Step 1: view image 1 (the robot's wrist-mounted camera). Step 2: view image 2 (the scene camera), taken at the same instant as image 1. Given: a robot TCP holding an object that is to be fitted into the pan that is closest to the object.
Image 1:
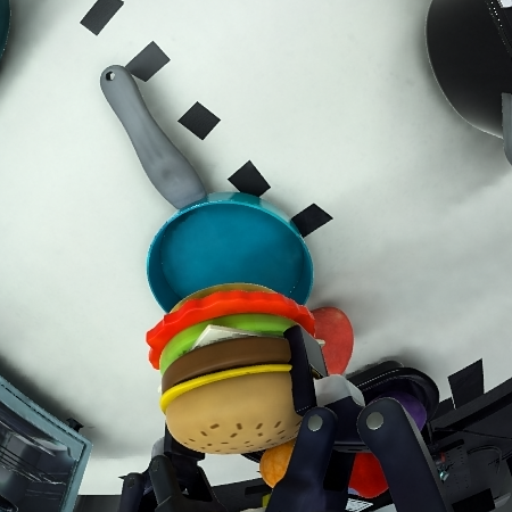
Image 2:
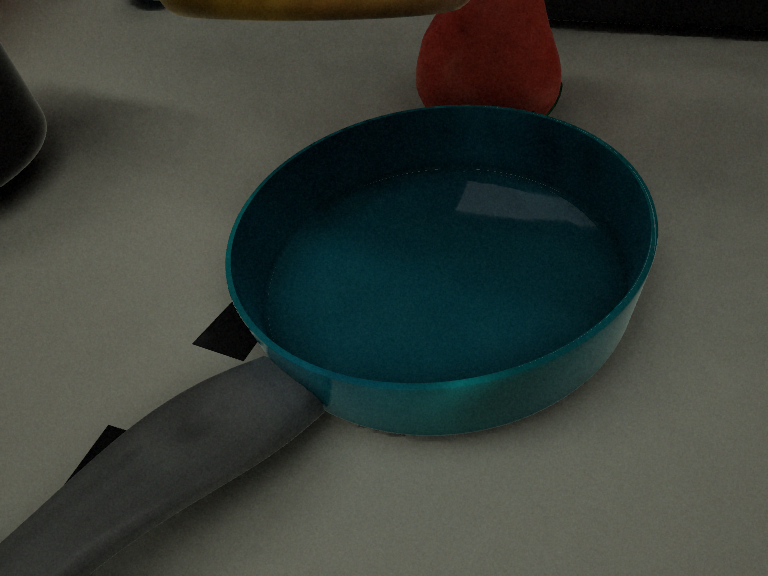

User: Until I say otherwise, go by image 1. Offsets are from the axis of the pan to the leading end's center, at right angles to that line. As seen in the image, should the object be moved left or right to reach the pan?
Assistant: Left
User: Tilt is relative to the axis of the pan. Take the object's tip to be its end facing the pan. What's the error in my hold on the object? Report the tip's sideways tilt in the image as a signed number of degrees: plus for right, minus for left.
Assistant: -14°
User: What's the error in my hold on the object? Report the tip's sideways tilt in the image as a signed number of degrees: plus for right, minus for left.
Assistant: -14°
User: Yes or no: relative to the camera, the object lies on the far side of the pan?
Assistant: No
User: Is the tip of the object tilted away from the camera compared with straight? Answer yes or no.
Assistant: no
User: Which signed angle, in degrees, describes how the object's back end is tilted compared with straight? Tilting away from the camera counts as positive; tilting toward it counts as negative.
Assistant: +12°
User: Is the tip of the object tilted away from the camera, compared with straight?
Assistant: No
